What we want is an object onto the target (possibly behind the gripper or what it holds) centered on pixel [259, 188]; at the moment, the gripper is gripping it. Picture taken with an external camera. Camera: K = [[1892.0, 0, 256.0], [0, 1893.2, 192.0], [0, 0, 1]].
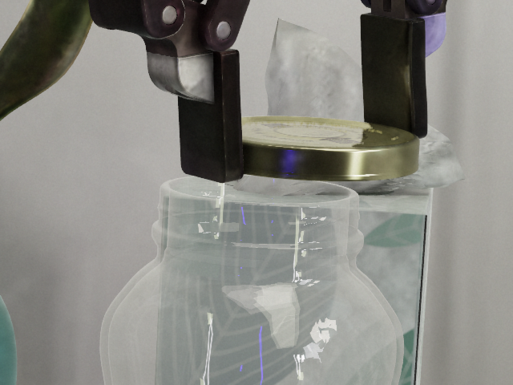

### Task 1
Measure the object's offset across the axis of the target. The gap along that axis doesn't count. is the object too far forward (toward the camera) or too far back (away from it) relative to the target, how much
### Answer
too far back, 11 mm
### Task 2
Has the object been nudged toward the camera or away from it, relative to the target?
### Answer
Away from it
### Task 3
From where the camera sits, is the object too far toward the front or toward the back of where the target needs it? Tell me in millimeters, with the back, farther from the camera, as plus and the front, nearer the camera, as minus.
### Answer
+11 mm
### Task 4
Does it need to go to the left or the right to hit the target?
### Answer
left
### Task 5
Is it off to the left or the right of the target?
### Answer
right
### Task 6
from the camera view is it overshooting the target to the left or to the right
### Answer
to the right
